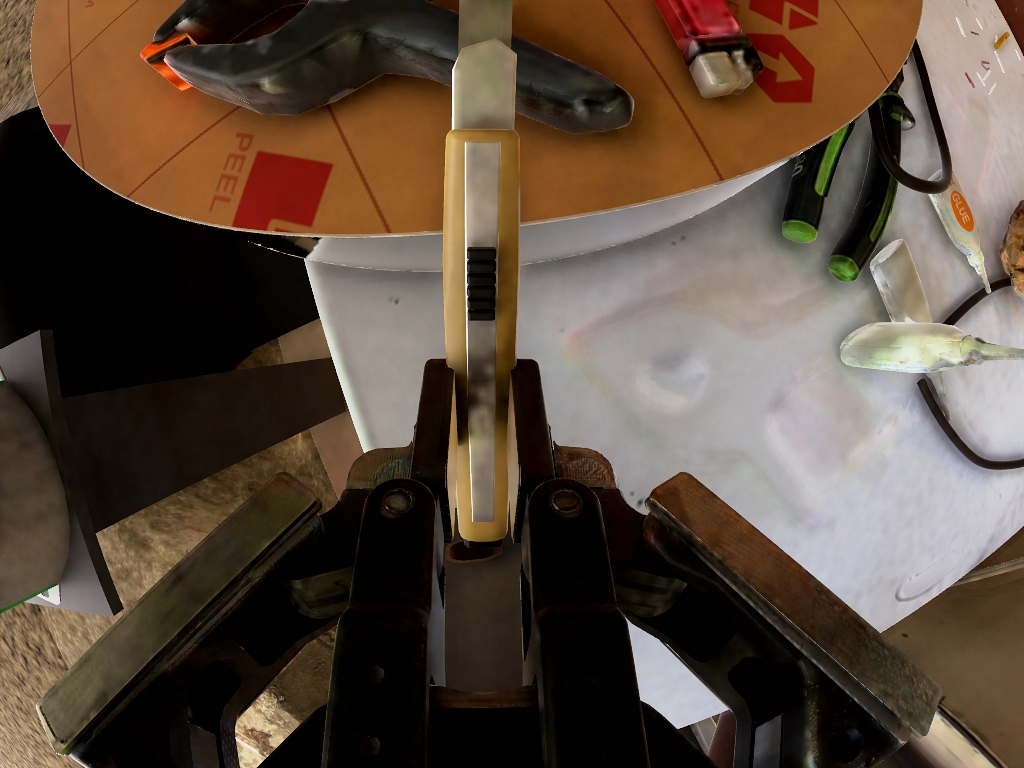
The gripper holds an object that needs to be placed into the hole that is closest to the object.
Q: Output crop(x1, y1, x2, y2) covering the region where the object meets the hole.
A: crop(350, 400, 550, 600)
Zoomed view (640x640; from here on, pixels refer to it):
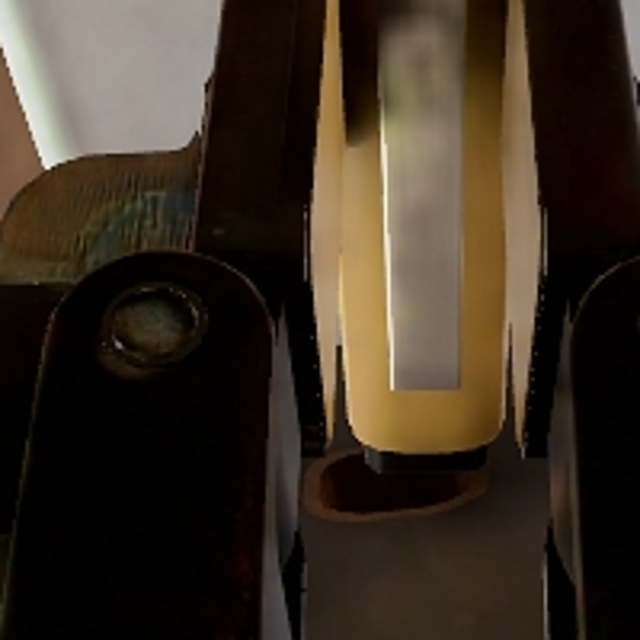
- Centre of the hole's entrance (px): (396, 478)
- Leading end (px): (427, 451)
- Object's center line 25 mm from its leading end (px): (424, 281)
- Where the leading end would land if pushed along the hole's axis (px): (433, 479)
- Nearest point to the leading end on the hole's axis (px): (389, 451)
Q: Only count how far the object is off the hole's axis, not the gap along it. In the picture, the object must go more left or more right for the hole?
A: More left
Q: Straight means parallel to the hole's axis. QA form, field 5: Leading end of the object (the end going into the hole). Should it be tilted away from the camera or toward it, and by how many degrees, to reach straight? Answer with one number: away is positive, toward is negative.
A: -14.0°
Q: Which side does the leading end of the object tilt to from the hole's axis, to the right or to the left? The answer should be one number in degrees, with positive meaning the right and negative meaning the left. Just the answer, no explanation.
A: -6.9
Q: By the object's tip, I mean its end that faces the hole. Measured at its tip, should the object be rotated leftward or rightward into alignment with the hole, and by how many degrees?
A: Rightward, 6.9°
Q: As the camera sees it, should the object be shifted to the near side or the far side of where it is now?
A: the far side
